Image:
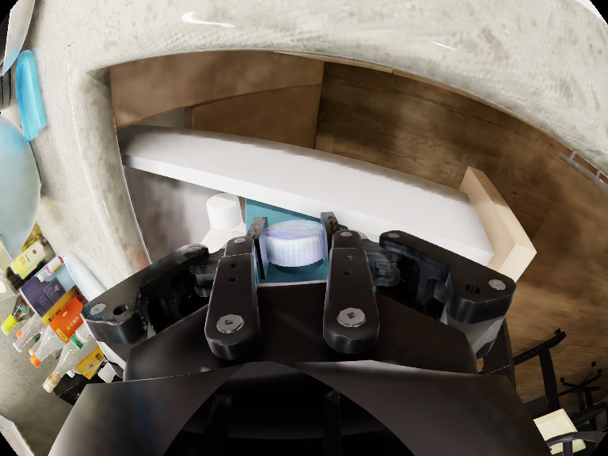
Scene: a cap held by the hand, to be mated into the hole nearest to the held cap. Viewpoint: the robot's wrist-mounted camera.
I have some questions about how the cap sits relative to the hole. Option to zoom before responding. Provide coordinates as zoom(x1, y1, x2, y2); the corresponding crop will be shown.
zoom(240, 210, 370, 340)
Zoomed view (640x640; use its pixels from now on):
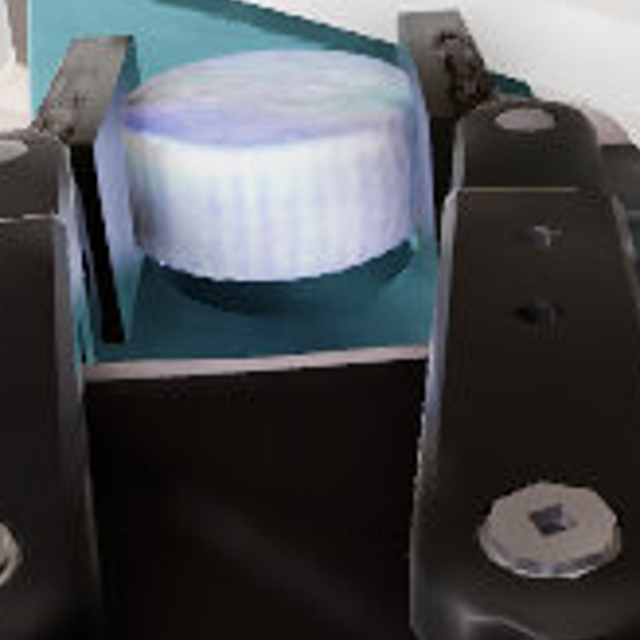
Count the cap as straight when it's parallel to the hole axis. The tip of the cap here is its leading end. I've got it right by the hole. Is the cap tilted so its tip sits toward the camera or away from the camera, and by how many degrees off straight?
Tip toward the camera, 15°
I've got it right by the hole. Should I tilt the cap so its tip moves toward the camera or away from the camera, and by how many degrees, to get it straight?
Tip away from the camera, 15°
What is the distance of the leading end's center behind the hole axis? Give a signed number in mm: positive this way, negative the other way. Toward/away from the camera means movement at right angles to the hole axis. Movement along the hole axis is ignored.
-10.3
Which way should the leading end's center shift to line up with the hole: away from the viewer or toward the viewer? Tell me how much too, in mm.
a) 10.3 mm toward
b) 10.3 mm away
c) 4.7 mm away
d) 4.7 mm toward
b
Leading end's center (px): [277, 212]
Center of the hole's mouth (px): [280, 217]
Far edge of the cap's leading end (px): [278, 156]
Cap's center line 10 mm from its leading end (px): [270, 128]
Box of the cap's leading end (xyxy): [129, 155, 425, 283]
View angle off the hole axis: 50 degrees
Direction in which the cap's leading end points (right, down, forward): [0.06, 0.94, 0.33]
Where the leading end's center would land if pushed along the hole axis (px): [278, 274]
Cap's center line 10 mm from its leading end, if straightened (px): [275, 140]
